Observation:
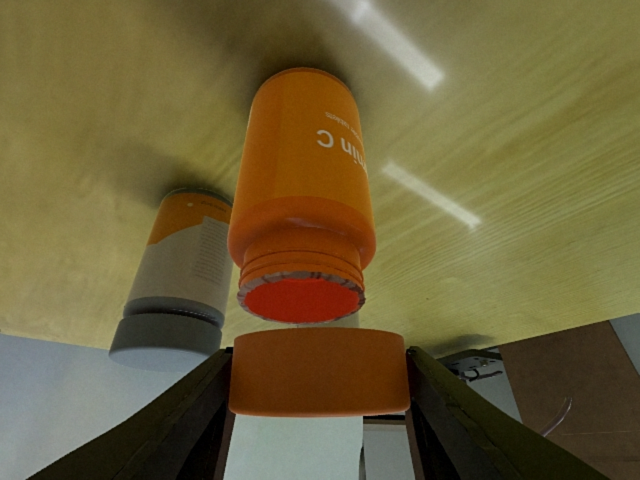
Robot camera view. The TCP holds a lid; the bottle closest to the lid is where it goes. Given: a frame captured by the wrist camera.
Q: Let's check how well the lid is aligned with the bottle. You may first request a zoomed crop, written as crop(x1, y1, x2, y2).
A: crop(140, 170, 420, 450)
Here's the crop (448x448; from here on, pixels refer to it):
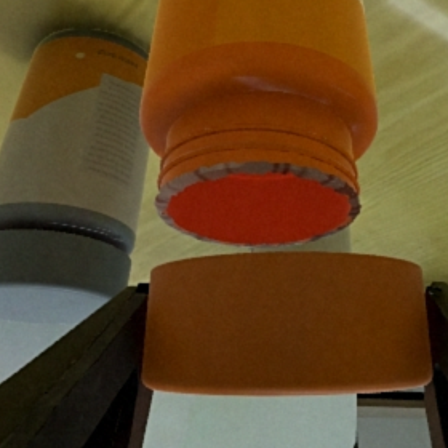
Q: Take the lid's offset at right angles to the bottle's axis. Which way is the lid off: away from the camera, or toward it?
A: away
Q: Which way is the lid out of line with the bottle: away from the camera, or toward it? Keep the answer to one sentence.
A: It is out of line away from the camera.
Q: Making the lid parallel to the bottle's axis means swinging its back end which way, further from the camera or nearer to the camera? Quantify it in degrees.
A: nearer, 9.6°
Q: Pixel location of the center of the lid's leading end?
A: [286, 272]
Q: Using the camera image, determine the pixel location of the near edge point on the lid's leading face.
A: [290, 250]
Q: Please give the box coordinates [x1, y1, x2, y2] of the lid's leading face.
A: [151, 250, 421, 286]
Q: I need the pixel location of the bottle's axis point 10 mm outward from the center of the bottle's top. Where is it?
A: [258, 264]
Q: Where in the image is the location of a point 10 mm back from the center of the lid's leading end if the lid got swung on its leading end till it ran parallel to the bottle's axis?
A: [287, 328]
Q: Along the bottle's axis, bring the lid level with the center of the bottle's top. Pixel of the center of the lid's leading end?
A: [285, 219]
